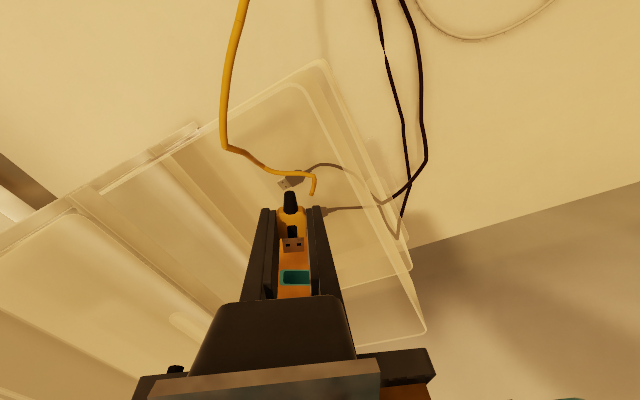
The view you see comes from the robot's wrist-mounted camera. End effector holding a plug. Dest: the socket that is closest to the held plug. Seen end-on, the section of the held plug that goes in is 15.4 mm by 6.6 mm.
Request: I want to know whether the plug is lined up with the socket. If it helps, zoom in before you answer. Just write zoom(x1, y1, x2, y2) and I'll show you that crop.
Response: zoom(200, 160, 370, 330)
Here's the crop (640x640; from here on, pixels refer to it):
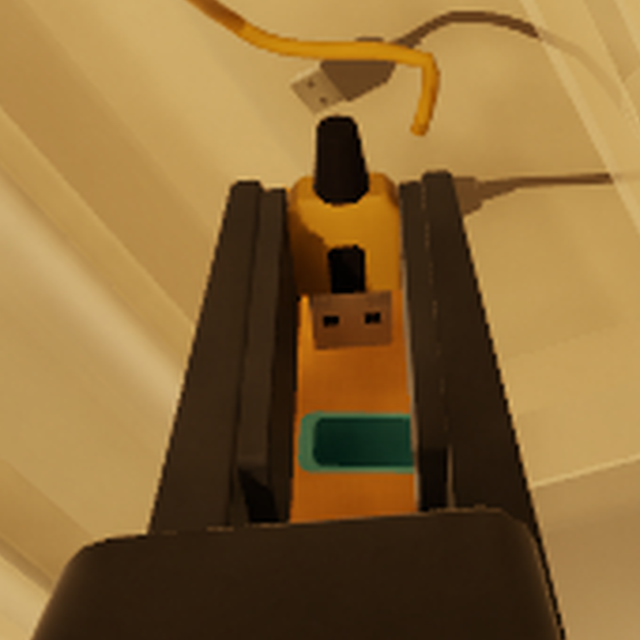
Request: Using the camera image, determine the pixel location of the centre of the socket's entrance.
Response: (371, 441)
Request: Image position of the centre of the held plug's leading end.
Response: (353, 337)
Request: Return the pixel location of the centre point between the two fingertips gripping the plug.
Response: (347, 242)
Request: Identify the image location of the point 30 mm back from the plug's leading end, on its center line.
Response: (341, 182)
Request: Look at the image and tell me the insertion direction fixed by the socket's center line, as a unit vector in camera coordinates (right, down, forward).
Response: [-0.12, 0.82, 0.55]
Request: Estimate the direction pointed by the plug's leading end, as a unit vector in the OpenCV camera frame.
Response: [-0.01, 0.81, 0.59]
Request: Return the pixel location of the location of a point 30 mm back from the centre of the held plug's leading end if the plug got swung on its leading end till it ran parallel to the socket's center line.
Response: (366, 178)
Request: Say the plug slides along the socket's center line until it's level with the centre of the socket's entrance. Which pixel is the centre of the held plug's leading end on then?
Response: (348, 408)
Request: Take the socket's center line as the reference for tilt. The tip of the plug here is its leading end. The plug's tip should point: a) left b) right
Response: a
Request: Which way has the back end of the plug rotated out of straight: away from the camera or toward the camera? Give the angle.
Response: Toward the camera, 2°
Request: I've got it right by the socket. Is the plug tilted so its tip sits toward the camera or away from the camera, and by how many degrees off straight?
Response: Tip away from the camera, 2°
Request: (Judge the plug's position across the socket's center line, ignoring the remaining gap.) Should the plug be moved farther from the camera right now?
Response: No
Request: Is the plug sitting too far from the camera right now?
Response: Yes
